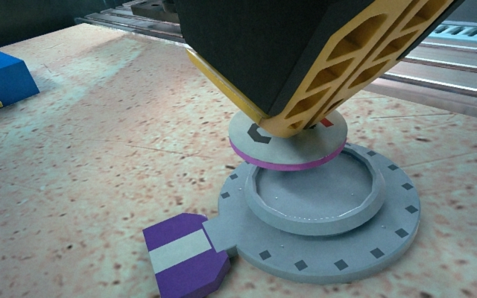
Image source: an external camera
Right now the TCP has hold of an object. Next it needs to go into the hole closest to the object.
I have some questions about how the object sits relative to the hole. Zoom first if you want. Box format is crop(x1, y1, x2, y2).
crop(160, 20, 420, 280)
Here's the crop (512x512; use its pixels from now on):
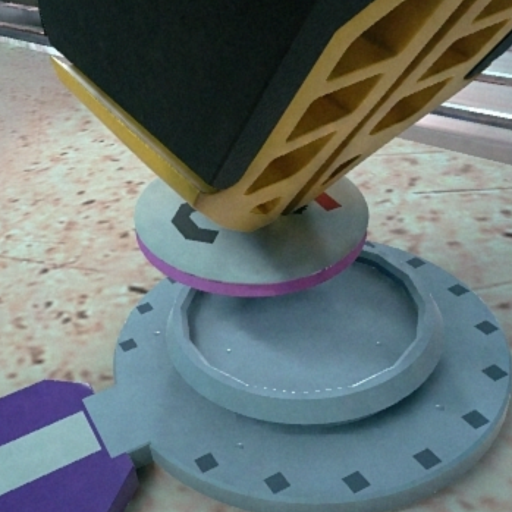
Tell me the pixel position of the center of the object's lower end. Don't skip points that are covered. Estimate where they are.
[248, 222]
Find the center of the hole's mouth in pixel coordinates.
[298, 305]
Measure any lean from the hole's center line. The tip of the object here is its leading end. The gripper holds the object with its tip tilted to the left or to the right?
The tip is tilted to the left.
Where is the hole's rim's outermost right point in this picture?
[420, 299]
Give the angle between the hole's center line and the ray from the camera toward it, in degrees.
51°
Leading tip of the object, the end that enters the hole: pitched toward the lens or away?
Away
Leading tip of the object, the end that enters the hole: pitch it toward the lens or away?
Toward the lens
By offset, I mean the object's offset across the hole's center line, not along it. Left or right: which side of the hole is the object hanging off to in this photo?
left
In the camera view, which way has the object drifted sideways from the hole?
To the left
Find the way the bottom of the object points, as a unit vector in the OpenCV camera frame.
[0.08, 0.79, 0.61]
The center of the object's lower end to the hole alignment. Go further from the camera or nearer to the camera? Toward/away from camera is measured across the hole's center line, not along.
Nearer
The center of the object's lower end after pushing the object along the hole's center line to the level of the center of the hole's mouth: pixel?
[255, 295]
